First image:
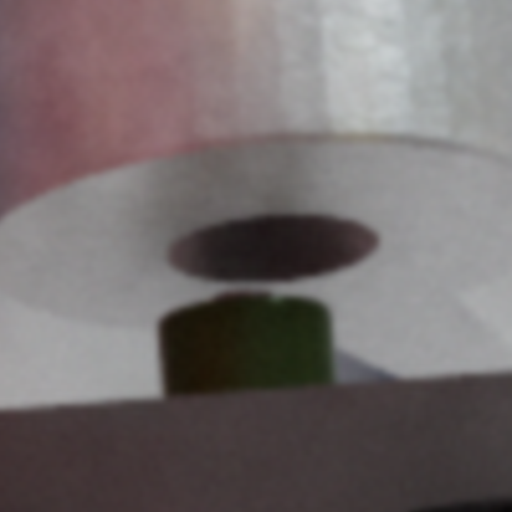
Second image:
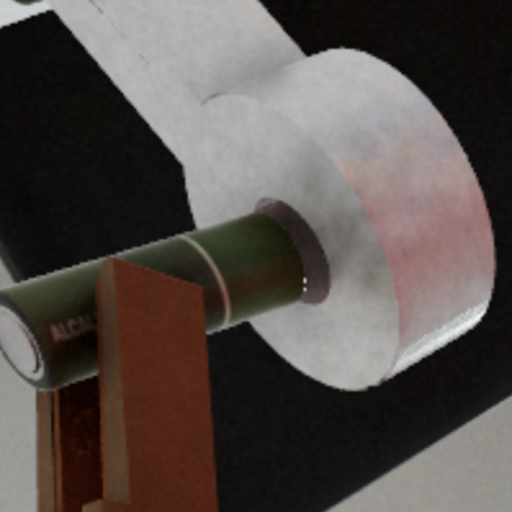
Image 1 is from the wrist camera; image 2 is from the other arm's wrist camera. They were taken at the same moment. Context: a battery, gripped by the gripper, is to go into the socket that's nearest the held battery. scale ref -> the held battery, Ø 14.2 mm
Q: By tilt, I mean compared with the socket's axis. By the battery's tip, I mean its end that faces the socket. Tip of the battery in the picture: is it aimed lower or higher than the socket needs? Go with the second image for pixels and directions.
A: lower
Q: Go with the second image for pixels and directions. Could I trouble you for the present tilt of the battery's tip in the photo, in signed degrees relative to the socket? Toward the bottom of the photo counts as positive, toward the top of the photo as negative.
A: +6°
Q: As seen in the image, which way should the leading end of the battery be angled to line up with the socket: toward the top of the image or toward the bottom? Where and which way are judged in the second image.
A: top
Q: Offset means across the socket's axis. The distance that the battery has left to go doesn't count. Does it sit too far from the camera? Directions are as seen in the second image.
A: No.
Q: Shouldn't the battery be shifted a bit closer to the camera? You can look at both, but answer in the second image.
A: No
